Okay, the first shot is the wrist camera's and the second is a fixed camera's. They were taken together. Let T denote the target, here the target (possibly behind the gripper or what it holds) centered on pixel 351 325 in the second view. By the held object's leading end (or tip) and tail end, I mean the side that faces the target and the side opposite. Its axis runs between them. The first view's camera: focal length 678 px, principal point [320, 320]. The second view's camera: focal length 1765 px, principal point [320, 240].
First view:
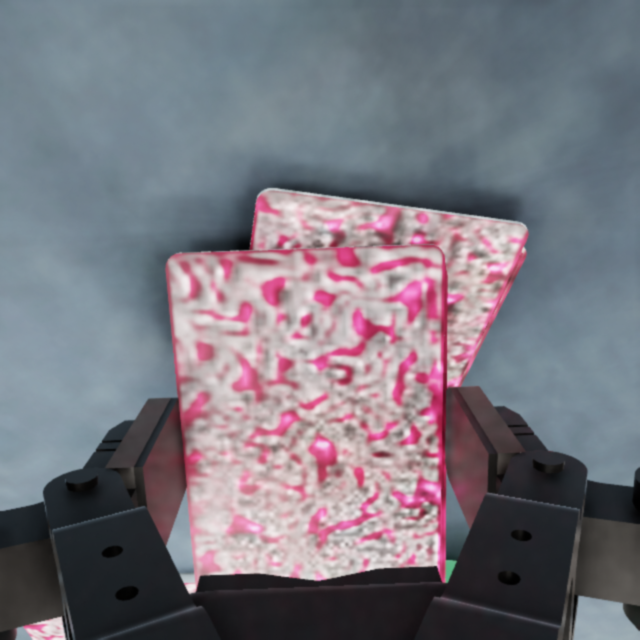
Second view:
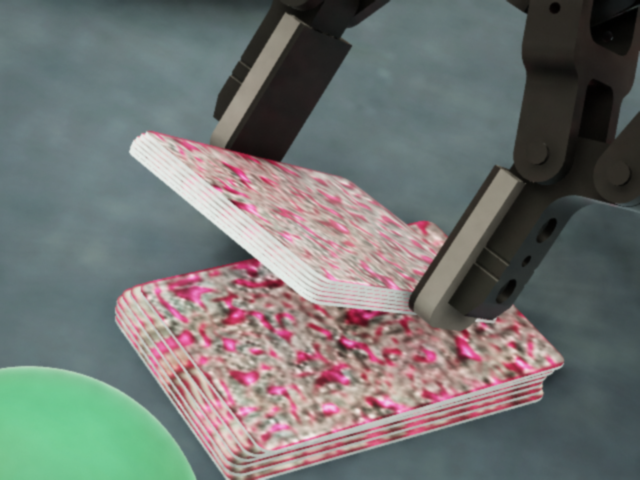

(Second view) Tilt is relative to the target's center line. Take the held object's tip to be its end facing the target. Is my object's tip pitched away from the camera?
No.
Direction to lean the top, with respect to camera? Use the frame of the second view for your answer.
Toward the camera.
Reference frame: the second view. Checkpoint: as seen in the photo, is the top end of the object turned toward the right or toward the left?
right
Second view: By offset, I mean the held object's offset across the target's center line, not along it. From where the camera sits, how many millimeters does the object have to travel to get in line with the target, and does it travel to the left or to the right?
12.1 mm, to the right
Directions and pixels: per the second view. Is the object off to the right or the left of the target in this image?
The left
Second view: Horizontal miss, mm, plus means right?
-12.1 mm
